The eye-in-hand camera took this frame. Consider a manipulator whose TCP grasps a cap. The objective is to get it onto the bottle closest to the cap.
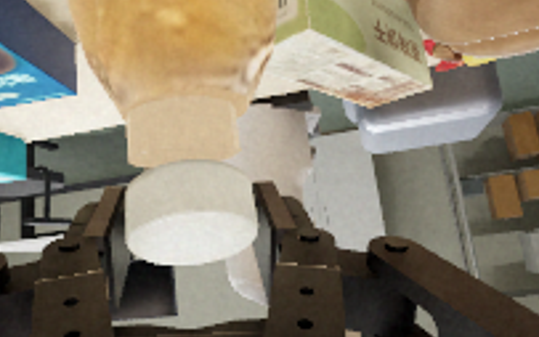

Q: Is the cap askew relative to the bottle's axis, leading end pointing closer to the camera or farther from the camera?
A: Farther
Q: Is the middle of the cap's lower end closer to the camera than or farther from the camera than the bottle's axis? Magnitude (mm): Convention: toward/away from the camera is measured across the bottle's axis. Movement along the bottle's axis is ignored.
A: Unclear from this view: somewhere between 3.0 mm farther and 19.0 mm farther. I'd look again from closer, or from another side.
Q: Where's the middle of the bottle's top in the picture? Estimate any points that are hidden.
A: (185, 157)
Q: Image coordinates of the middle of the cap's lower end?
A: (188, 191)
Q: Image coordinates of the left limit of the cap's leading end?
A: (125, 197)
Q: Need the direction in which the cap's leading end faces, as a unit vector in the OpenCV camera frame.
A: [-0.12, -0.83, 0.55]
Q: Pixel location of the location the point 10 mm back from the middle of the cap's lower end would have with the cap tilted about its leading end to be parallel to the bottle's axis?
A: (191, 223)
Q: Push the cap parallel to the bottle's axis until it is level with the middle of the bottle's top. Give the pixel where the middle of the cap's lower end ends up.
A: (186, 163)
